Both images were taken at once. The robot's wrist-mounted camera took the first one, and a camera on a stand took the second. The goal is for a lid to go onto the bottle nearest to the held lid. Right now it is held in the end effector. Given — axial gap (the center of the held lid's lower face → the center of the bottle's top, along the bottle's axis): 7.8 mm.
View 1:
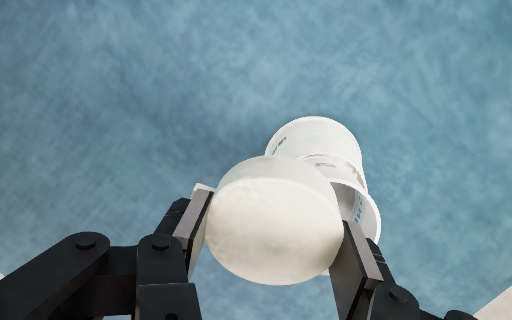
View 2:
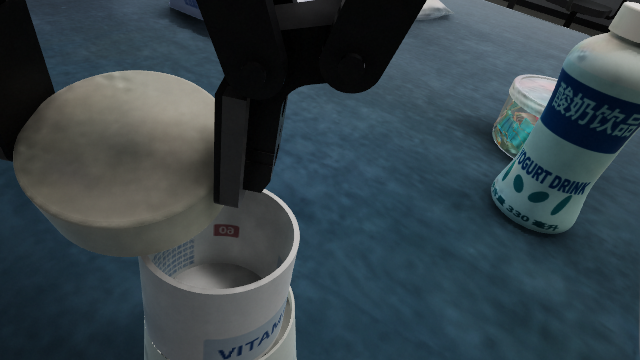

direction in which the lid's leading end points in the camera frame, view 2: [-0.16, 0.57, 0.81]
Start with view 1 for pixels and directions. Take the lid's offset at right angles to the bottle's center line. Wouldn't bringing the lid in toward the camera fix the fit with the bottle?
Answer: No
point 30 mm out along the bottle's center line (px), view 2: (226, 147)
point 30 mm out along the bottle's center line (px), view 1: (339, 262)
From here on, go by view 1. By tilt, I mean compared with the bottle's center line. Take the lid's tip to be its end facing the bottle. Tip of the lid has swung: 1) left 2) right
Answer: 2
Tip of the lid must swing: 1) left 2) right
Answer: 1
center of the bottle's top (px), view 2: (221, 227)
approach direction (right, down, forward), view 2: [-0.18, 0.78, 0.60]
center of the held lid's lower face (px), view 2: (143, 177)
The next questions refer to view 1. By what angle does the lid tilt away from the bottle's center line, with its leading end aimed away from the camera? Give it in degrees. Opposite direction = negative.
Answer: -16
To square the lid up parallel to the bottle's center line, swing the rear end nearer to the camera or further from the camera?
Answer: nearer
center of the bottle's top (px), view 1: (327, 228)
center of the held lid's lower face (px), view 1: (274, 207)
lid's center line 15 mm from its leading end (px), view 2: (133, 146)
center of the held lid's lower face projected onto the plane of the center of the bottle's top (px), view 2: (145, 196)
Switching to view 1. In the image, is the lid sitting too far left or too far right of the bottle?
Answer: Left
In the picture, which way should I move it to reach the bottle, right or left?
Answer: right
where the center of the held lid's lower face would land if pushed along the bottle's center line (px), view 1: (274, 201)
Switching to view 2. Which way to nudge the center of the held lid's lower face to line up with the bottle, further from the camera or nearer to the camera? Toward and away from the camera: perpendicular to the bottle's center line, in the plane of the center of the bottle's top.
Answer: nearer
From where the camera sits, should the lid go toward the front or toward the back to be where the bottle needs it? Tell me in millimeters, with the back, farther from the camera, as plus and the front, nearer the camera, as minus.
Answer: -16 mm
